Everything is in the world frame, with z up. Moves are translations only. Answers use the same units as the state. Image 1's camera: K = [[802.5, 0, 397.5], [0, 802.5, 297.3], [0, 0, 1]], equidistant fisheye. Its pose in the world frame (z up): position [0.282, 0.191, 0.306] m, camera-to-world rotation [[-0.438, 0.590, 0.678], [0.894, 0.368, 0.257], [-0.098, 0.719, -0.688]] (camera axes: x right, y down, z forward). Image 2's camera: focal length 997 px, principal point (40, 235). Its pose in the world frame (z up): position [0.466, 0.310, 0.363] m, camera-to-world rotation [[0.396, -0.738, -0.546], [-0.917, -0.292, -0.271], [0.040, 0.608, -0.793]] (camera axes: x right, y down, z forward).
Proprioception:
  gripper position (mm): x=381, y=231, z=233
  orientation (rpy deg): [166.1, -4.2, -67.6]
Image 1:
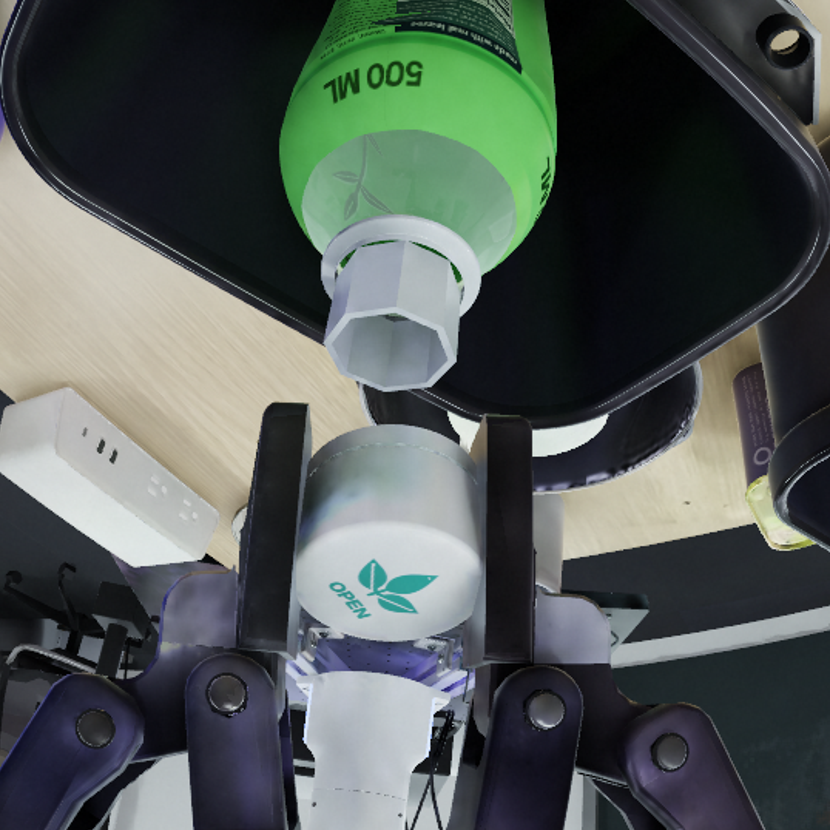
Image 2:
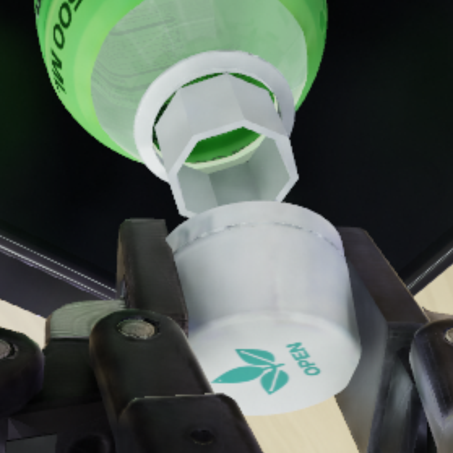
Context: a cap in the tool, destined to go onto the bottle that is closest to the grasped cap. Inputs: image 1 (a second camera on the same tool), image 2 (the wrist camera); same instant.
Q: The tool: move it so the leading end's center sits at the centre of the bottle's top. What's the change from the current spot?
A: x=-1, y=-4, z=-27

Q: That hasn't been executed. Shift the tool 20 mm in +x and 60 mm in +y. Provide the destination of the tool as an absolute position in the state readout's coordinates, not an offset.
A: x=401, y=291, z=233
